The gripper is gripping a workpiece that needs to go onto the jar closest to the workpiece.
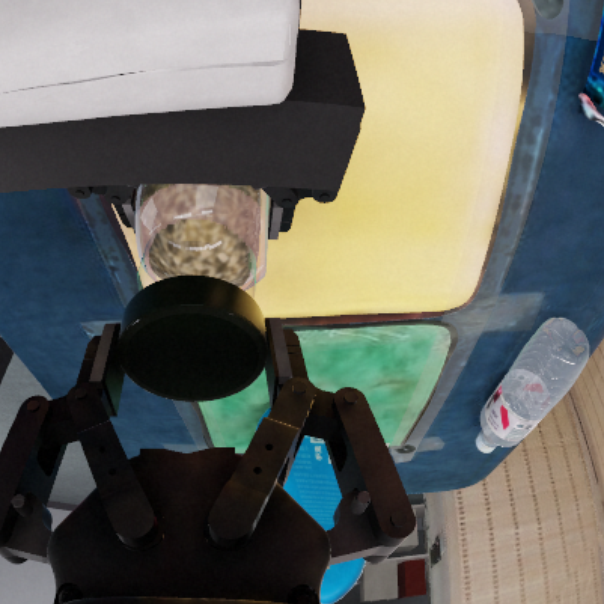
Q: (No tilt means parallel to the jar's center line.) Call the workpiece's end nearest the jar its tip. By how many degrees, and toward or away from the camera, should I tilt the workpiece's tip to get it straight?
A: 4 degrees, toward the camera.
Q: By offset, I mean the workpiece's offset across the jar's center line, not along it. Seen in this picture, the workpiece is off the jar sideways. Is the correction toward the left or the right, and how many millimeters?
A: Toward the left, 2.4 mm
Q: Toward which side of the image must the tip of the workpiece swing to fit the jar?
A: Right
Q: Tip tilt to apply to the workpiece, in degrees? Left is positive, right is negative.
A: -5°
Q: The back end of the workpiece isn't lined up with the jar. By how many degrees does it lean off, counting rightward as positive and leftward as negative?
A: +5°
